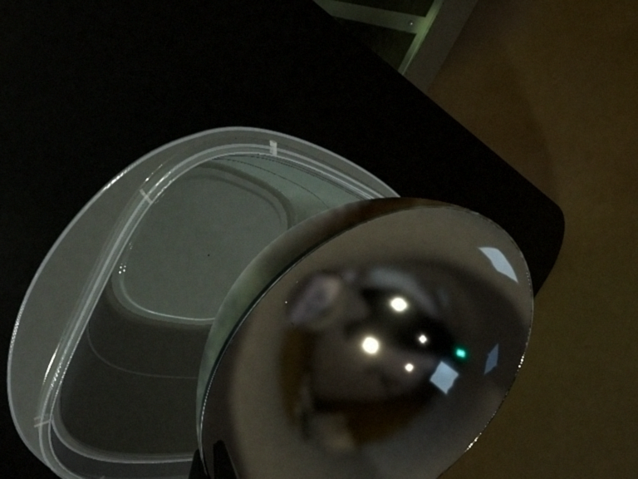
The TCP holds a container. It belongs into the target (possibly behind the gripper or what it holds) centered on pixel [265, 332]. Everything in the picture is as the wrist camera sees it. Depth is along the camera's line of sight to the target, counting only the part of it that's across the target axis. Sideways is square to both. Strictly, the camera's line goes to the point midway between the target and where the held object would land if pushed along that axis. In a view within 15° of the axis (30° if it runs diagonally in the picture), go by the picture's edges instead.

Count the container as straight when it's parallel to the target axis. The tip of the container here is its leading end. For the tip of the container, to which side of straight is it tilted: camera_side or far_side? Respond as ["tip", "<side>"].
["tip", "far_side"]

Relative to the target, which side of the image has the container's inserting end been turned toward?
Right

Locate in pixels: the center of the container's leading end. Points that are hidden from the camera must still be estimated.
[317, 300]

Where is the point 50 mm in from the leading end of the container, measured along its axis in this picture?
[377, 369]

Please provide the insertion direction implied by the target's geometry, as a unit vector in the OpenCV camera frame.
[-0.52, -0.42, 0.74]

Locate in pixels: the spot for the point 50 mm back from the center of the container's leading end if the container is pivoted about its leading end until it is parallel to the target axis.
[390, 374]

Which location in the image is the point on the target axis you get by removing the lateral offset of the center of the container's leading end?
[269, 337]

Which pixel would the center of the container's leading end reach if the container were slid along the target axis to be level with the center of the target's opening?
[312, 295]
